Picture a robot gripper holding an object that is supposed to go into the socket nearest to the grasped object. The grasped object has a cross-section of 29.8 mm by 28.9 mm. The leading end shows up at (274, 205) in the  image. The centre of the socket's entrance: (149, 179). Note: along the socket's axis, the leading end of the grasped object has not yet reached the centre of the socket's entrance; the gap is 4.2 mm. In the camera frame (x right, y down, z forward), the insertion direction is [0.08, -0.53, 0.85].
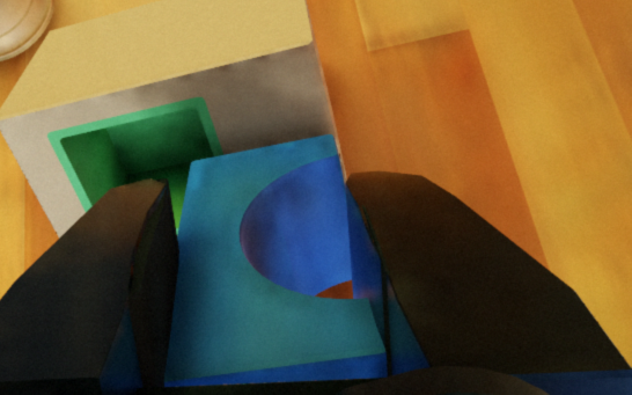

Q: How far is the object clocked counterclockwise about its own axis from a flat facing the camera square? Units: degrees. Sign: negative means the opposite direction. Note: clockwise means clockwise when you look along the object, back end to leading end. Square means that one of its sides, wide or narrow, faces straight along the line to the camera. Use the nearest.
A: 9
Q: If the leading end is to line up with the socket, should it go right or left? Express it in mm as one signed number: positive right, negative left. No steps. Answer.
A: -27
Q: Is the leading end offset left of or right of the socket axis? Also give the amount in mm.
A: right, 27 mm
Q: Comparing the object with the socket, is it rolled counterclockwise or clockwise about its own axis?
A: clockwise
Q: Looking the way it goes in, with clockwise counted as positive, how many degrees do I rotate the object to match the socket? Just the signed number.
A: -2
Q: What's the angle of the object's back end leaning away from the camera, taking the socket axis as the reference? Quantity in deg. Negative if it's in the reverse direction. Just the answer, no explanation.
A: -8
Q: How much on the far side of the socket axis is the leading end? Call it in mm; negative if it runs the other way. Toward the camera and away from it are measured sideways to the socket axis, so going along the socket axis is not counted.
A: 1
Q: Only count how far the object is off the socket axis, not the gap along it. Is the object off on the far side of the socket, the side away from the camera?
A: Yes
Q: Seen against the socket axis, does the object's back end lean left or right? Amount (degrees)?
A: left, 1°
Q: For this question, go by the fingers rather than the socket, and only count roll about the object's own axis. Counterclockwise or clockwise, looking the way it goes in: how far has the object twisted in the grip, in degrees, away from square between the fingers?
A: counterclockwise, 7 degrees
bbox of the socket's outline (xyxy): [58, 106, 235, 241]
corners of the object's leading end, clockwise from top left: (189, 159), (333, 131), (357, 250), (222, 272)
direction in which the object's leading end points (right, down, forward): [0.09, -0.40, 0.91]
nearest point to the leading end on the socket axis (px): (146, 191)
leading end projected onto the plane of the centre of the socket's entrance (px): (274, 193)
